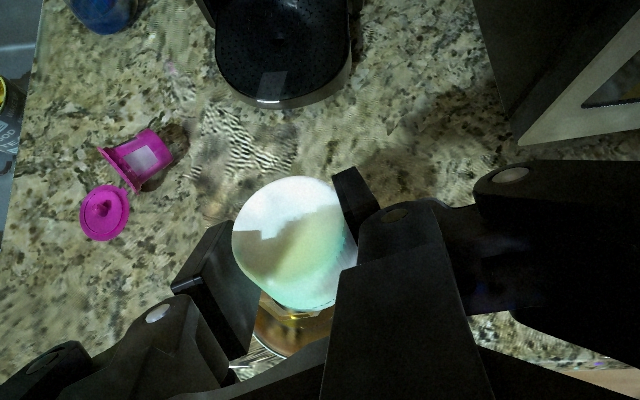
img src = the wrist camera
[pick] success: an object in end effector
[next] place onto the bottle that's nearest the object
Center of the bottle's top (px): (290, 278)
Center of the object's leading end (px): (312, 259)
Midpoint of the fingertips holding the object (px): (297, 224)
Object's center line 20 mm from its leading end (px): (293, 232)
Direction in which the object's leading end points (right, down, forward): [0.22, 0.48, 0.85]
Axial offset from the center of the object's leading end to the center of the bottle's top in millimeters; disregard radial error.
Hard to tell from nearly end-on: roughly 3 to 17 mm. A look from the side would help.
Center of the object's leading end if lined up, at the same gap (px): (285, 276)
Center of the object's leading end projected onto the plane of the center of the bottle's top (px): (315, 263)
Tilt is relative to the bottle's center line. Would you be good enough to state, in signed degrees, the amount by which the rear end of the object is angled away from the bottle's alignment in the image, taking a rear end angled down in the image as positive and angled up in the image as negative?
-13.5°
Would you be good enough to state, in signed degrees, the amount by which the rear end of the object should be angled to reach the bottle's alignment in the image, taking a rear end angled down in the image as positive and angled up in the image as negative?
+13.5°
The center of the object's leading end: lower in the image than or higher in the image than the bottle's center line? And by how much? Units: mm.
Higher, 4.8 mm
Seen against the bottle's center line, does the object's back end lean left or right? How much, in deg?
Left, 8.0°
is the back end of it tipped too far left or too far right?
left
